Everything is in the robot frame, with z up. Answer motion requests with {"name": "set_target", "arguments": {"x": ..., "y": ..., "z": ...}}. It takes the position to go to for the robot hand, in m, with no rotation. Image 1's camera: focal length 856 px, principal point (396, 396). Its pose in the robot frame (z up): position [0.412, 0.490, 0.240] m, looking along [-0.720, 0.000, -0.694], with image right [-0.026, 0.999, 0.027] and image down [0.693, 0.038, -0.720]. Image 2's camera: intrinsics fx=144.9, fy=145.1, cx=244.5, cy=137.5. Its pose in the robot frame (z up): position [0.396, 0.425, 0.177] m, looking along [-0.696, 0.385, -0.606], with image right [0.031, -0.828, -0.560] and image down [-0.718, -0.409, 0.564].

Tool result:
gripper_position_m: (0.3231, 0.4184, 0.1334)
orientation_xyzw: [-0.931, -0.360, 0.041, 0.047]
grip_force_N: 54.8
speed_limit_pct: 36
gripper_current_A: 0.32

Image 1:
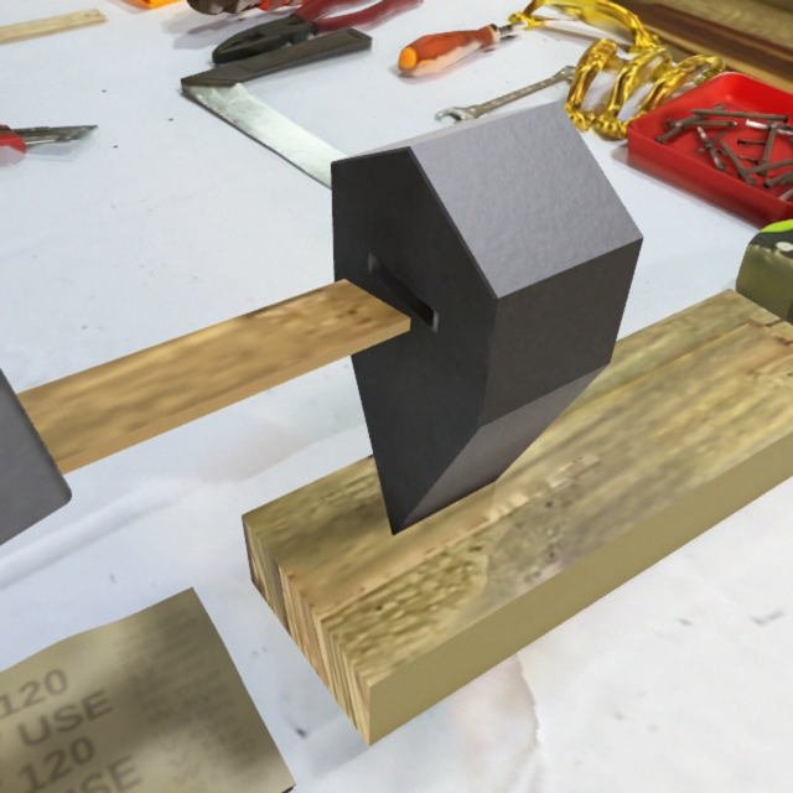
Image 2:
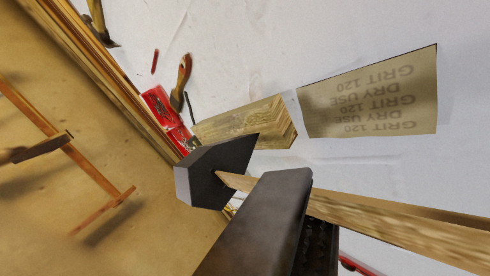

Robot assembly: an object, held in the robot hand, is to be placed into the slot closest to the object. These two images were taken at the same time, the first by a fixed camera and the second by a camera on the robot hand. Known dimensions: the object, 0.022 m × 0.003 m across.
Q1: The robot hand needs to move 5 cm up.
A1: {"name": "set_target", "arguments": {"x": 0.3231, "y": 0.4184, "z": 0.1834}}

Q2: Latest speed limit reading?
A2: 36%
